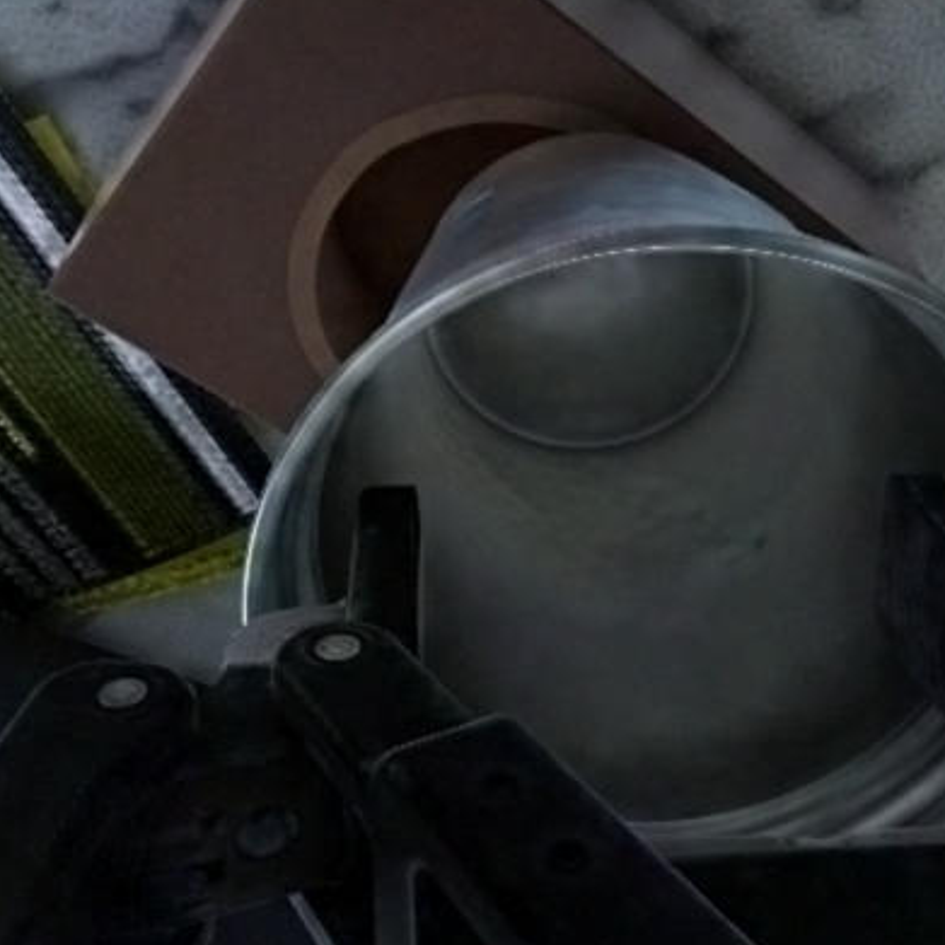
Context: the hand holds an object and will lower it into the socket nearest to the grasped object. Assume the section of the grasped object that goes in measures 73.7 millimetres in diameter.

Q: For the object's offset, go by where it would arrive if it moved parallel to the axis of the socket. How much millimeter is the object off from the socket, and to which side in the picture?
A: 17.9 mm to the right

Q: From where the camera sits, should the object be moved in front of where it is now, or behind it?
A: behind

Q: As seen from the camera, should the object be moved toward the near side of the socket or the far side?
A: far

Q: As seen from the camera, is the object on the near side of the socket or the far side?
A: near

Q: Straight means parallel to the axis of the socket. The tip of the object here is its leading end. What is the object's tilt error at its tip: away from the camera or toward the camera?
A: The tip is off by 11° away from the camera.

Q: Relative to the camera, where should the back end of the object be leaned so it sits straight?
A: Away from the camera

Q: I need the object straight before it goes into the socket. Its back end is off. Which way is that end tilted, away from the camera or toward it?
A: Toward the camera.
